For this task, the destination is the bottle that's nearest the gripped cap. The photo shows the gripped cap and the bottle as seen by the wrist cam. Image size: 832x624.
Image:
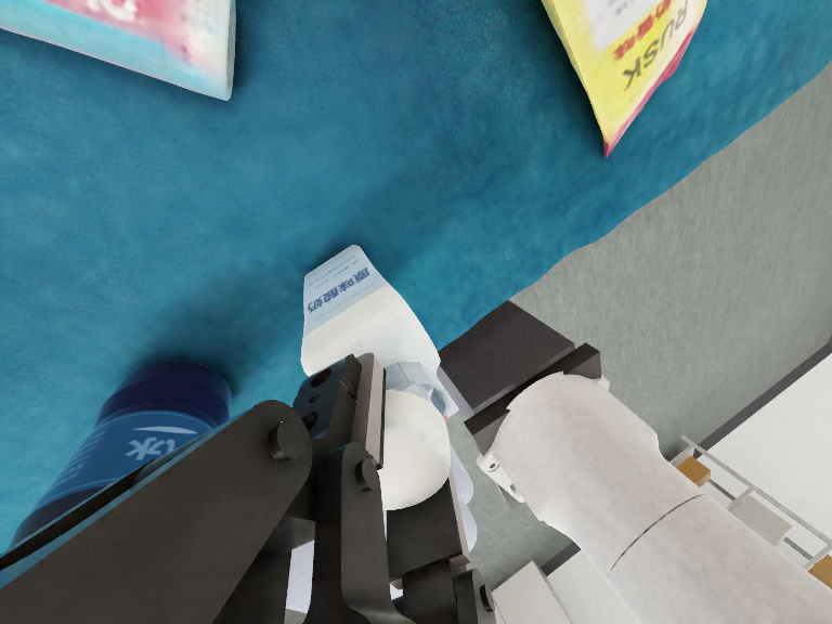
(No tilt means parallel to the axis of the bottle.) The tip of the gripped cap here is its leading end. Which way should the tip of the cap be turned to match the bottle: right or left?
Left
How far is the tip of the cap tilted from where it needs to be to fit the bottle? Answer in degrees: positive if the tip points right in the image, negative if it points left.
+18°
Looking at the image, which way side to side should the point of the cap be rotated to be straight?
Left
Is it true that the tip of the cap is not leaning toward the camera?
Yes
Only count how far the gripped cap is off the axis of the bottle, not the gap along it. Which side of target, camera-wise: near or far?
Near.
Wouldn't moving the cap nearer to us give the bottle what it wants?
No
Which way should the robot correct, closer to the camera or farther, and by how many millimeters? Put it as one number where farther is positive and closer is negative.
+4.9 mm
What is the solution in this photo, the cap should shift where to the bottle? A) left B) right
B
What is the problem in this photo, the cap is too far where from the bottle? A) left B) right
A
